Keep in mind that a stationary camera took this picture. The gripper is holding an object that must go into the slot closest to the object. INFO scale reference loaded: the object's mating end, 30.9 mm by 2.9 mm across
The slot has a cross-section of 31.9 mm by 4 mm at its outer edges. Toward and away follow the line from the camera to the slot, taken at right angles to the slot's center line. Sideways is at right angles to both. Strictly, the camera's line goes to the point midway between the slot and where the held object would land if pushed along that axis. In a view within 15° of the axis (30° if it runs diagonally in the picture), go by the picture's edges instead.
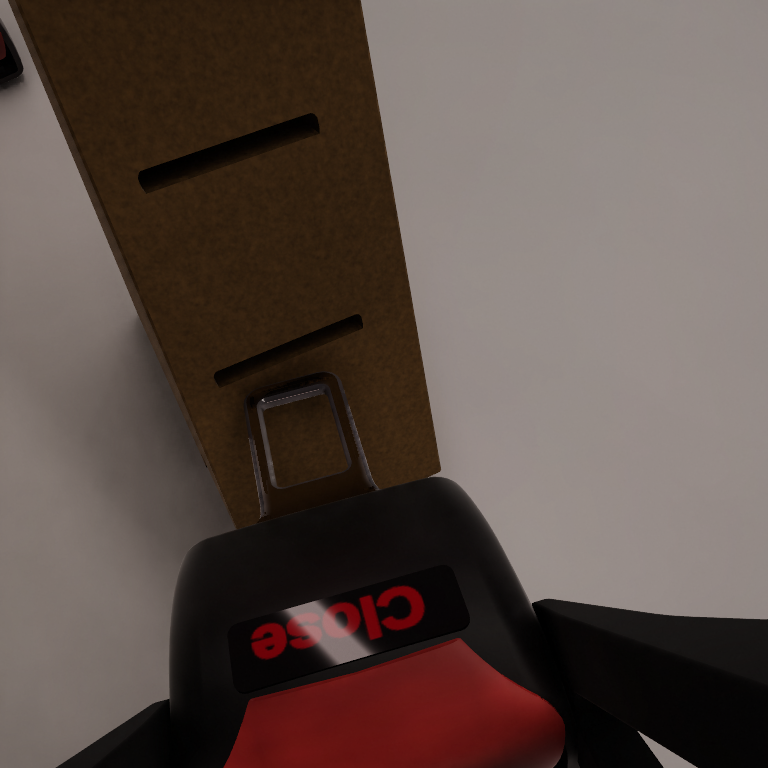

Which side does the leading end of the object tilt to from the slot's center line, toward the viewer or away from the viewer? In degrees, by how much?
0°
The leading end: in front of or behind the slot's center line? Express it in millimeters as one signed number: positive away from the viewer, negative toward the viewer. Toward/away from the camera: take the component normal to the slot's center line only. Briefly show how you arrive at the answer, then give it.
Leading end at (290, 383), slot at (290, 349)
Gap along the axis ≈ 1.5 mm
Pushed straight in, it lands at (287, 379)
Its miss has a component of 22.6 px away from the viewer
Scale that way ≈ 3.98 px/mm
Offset = 22.6 / 3.98 = 5.7 mm
Answer: +5.7
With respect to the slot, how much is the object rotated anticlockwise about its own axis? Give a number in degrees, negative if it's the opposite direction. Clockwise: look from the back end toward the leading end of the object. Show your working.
Across its leading end, its midline runs from (246, 394) to (332, 371)
Matched to the slot, that would run from (247, 394) to (332, 371)
So it's rolled about 1° clockwise
Answer: -1
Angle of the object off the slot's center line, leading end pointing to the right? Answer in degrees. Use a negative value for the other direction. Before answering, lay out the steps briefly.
Leading end at (290, 383)
50 mm back along its center line: (338, 584)
If it were straight, that would be at (400, 547)
The difference has a component of 71.8 px to the left
At about 6.43 px/mm, that's 71.8 / 6.43 = 11.2 mm
Its back end leans asin(11.2 / 50) = 13° that way, so its leading end points to the right
Answer: +13
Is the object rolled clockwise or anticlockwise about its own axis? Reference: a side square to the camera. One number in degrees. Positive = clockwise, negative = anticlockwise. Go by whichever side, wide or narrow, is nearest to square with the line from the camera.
-1
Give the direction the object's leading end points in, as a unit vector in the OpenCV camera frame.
[-0.24, -0.63, 0.74]
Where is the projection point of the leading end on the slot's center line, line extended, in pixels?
(292, 353)
